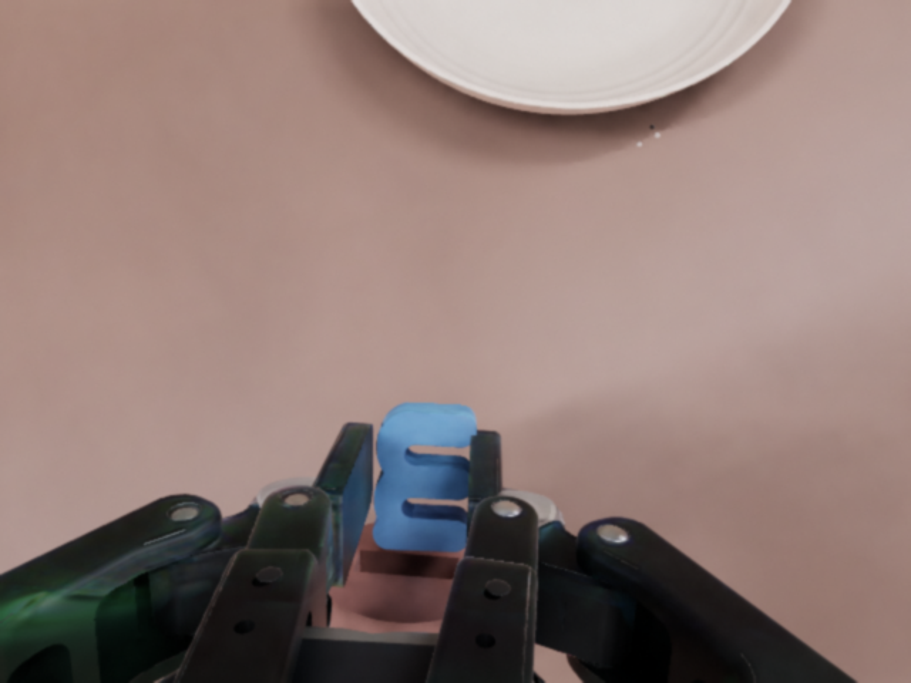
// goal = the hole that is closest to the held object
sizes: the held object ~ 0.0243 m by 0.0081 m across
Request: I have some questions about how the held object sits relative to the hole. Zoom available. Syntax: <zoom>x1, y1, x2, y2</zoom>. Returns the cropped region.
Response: <zoom>300, 350, 570, 620</zoom>
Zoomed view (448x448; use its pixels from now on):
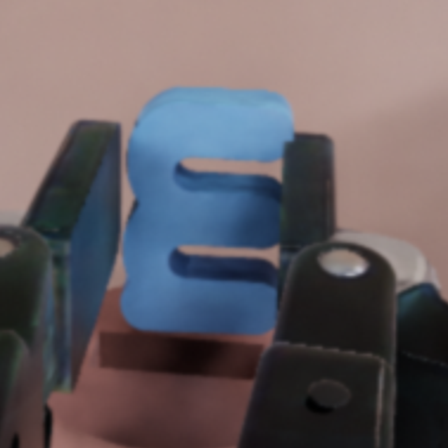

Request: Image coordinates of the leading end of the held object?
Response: (199,321)

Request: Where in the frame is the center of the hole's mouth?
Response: (178,355)

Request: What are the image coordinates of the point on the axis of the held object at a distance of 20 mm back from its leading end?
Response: (207,200)

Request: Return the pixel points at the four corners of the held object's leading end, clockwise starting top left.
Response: (132,303), (270,312), (270,340), (125,330)

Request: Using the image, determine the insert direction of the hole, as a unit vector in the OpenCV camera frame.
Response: [-0.06, 0.97, 0.23]

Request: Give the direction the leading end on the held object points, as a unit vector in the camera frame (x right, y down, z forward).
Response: [-0.07, 0.98, 0.21]

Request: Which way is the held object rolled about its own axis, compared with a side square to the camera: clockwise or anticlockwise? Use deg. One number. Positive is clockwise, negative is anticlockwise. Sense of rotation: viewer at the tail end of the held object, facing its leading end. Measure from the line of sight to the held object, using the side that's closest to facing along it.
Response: 2

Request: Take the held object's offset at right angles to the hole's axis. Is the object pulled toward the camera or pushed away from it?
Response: pushed

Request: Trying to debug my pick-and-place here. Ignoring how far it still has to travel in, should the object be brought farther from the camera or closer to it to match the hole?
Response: Closer

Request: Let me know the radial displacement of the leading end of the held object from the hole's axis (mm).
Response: 3.3
